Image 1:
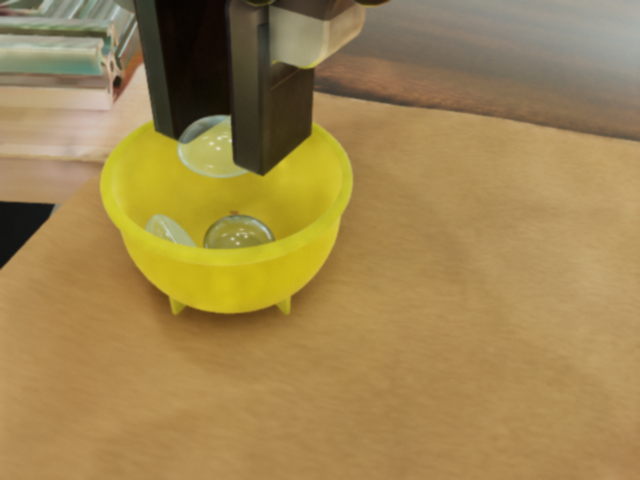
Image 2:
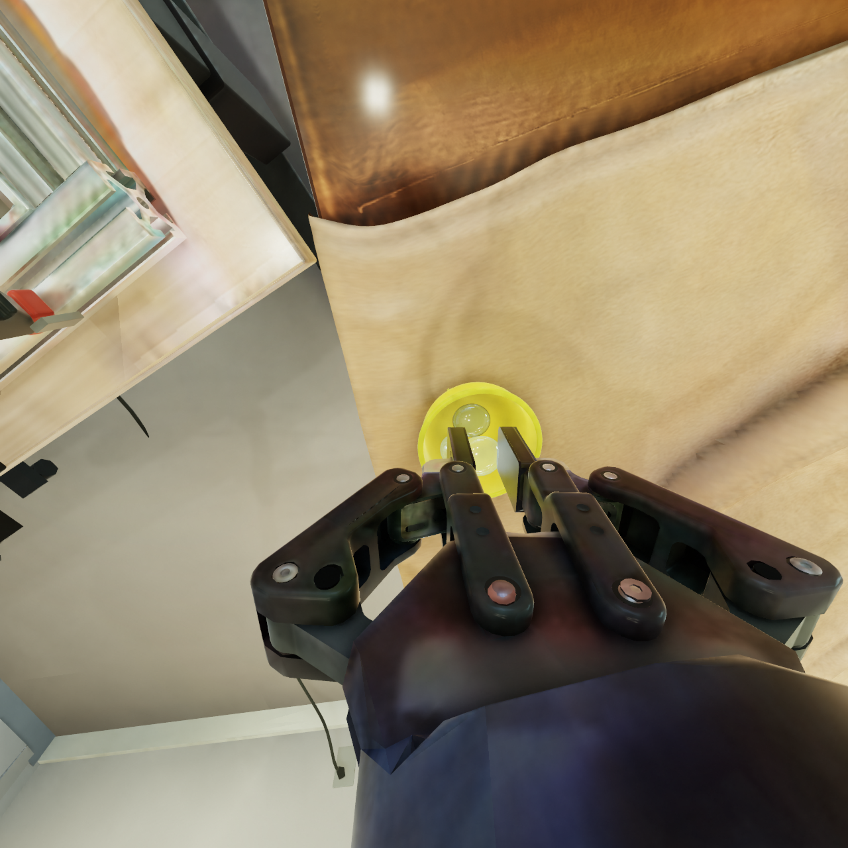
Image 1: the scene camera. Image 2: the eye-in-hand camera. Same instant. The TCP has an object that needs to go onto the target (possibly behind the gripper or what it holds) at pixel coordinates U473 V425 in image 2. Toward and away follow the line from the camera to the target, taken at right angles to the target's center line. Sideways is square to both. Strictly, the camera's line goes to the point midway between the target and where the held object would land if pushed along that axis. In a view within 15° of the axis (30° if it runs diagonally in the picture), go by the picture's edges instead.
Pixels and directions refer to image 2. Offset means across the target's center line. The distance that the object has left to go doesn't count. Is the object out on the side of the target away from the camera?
Yes
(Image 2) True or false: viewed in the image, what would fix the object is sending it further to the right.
True
